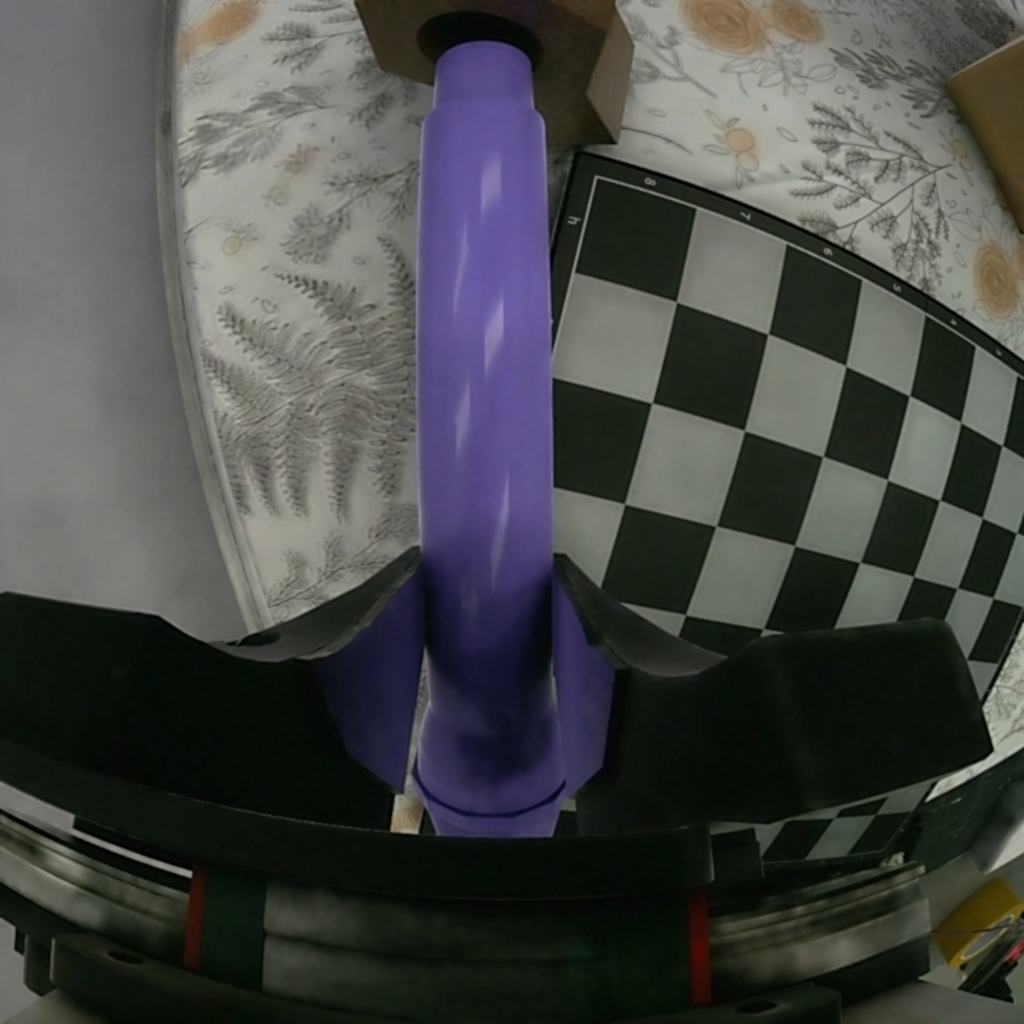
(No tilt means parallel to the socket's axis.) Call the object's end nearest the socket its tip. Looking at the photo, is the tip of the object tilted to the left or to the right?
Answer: To the left.
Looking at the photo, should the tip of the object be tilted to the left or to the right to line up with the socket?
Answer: To the right.
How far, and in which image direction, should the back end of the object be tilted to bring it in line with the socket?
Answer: 11° to the left
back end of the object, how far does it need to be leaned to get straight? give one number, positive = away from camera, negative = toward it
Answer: +3°
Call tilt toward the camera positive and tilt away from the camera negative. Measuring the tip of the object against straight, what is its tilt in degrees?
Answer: -3°
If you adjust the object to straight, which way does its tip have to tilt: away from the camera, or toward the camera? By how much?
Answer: Toward the camera, 3 degrees
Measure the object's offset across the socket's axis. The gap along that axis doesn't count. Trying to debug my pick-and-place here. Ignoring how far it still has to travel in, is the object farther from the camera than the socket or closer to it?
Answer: Closer
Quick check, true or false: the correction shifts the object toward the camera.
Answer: False
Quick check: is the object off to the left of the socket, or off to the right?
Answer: It's off to the right.
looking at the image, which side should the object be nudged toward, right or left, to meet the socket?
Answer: left
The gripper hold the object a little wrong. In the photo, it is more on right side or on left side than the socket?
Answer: Right side
